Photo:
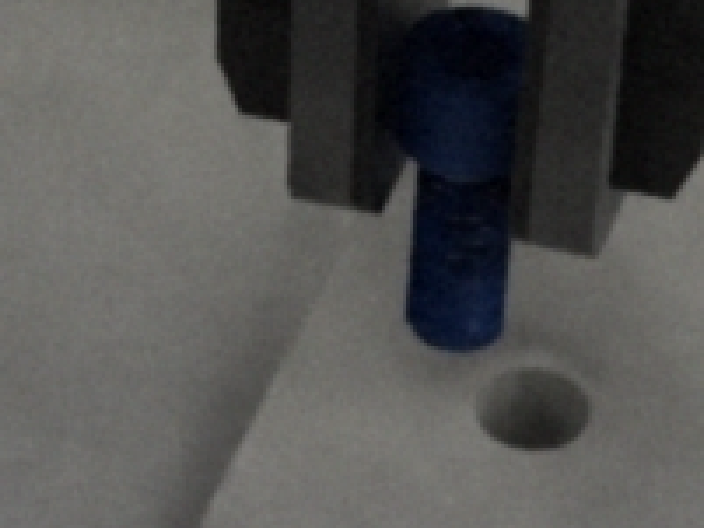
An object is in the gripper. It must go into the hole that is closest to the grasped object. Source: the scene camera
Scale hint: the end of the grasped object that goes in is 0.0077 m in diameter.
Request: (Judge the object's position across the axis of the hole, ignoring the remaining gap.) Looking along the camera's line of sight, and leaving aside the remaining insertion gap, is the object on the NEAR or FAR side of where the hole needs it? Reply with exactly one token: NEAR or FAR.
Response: NEAR

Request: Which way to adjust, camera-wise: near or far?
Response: Far.

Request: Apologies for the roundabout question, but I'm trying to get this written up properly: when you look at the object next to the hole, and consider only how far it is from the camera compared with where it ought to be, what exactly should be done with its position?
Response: Move it farther from the camera

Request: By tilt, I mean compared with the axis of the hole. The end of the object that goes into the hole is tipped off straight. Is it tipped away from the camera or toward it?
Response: toward

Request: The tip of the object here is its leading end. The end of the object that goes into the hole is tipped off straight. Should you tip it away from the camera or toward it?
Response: away

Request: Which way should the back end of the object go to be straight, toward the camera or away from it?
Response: Toward the camera, by 5°.

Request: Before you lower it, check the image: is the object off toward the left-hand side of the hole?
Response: Yes
